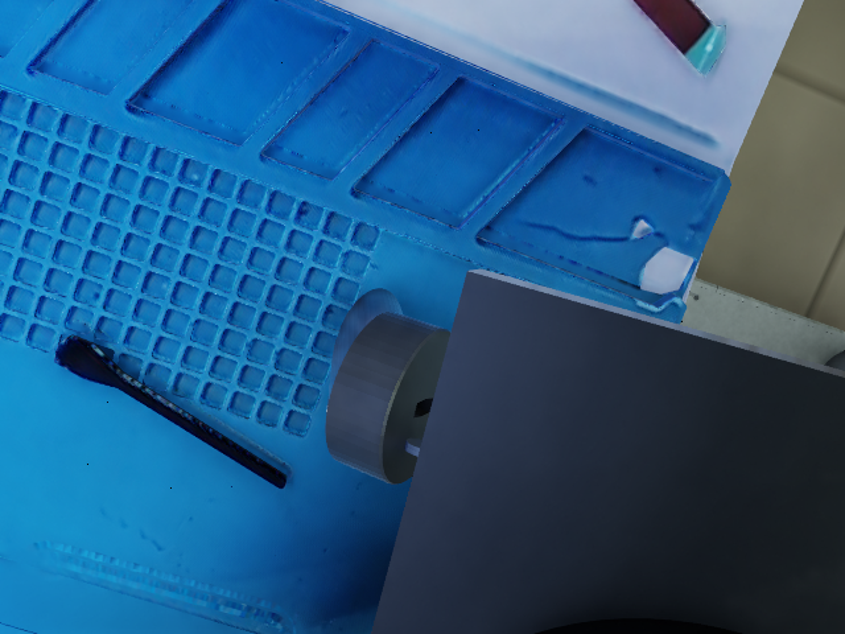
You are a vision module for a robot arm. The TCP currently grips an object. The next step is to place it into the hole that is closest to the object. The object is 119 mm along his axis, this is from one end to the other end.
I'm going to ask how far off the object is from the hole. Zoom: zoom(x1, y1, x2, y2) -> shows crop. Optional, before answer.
zoom(330, 340, 500, 510)
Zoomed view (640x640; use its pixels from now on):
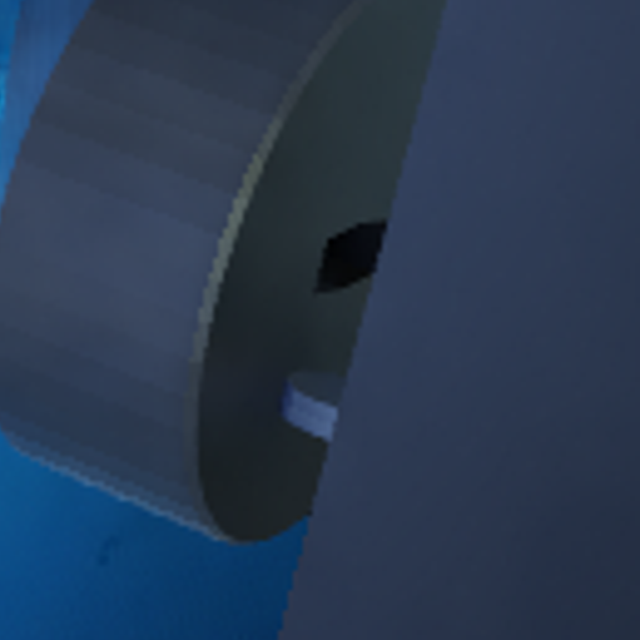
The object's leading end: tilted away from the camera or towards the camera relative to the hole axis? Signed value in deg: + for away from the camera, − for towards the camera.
-1
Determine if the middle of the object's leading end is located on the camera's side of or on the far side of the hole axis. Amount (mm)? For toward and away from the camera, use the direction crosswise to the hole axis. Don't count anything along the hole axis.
Camera's side, 3 mm
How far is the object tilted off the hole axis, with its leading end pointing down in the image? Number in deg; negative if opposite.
+1
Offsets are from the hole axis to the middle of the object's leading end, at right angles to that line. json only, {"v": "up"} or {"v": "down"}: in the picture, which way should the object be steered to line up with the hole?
{"v": "up"}
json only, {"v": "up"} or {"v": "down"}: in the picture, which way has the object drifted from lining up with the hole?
{"v": "down"}
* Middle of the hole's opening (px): [351, 256]
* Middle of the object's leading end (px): [291, 389]
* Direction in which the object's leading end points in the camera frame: [-0.89, -0.28, 0.37]
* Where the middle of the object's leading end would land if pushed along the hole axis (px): [284, 387]
